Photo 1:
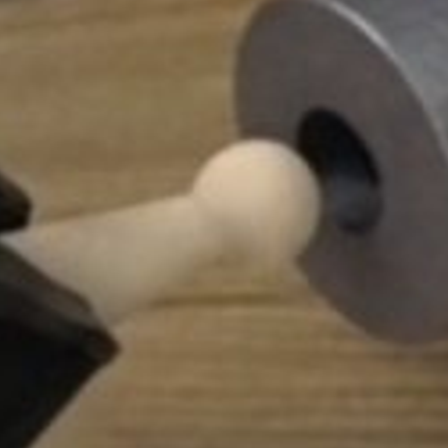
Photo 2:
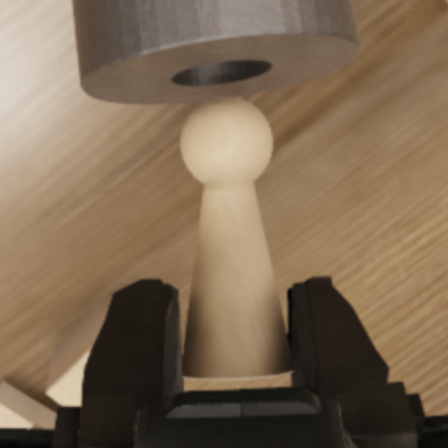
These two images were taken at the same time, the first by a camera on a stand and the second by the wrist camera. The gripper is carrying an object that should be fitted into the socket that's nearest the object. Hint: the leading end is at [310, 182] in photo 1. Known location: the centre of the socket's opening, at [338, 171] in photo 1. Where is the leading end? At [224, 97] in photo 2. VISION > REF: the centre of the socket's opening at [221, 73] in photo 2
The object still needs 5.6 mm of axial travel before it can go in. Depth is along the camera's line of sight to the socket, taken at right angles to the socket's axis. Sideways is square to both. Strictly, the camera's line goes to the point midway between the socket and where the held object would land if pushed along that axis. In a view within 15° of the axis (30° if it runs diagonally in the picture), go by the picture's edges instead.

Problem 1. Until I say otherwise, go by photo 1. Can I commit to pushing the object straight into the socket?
No. Swing the object's rear end 4° down in the image and 4° closer to the camera, pivoting on its leading end. Then guide it straight in.
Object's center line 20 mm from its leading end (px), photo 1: [198, 229]
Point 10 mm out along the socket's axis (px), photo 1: [289, 197]
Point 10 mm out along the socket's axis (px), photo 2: [228, 117]
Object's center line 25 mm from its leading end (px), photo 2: [229, 210]
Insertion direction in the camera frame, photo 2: [-0.14, -0.96, 0.23]
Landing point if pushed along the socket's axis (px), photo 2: [221, 73]
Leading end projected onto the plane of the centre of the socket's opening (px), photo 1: [337, 168]
